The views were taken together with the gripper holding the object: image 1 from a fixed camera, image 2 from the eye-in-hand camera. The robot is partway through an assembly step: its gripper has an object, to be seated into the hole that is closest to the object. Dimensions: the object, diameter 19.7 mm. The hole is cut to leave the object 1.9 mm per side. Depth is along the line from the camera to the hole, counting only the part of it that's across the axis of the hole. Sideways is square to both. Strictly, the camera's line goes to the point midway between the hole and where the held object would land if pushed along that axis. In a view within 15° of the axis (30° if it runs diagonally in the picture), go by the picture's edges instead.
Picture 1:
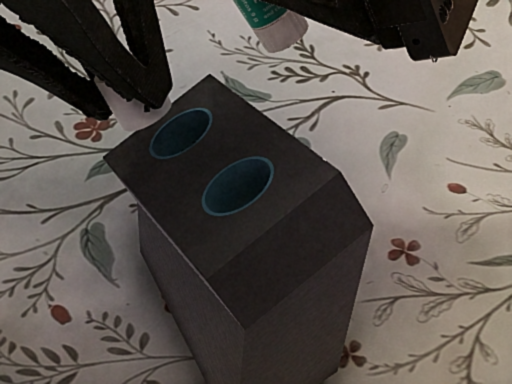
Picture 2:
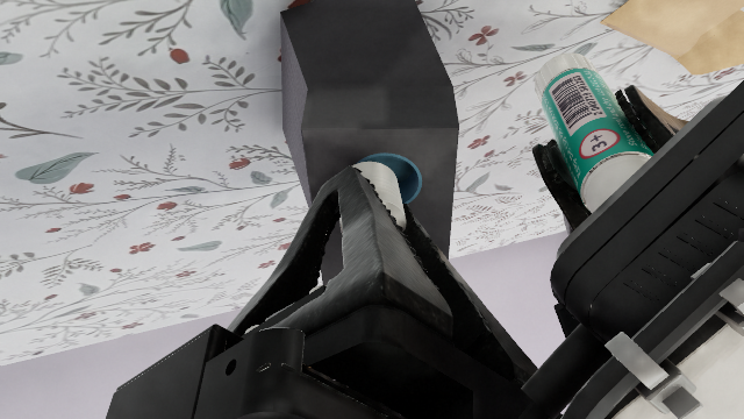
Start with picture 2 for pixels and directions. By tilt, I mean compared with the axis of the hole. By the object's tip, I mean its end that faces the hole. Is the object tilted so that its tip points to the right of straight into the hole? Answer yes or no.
no

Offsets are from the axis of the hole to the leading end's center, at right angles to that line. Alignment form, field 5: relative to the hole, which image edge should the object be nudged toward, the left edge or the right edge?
Right edge

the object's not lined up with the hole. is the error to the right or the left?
to the left

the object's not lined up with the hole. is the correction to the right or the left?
to the right

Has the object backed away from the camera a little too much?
No

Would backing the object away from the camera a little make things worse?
No

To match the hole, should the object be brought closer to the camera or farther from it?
Farther

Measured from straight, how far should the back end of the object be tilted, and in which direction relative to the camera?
5°, away from the camera
